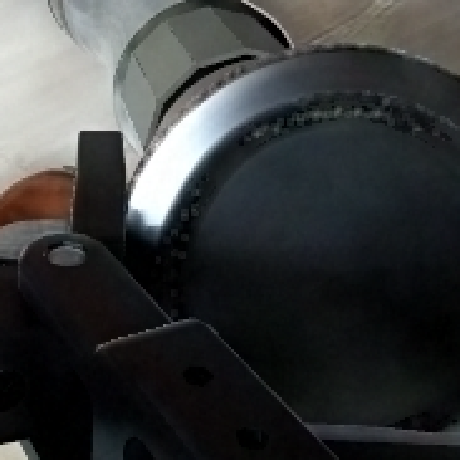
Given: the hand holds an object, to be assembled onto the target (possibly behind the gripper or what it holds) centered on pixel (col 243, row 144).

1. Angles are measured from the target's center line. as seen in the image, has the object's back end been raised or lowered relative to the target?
it's been raised.
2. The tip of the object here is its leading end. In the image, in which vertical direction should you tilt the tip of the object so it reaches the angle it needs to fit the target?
Up
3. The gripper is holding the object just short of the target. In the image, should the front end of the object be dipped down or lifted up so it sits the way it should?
up
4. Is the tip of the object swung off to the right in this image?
Yes.
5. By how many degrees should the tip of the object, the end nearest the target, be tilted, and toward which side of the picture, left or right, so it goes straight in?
5.8° to the left
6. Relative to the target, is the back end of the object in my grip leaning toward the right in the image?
No
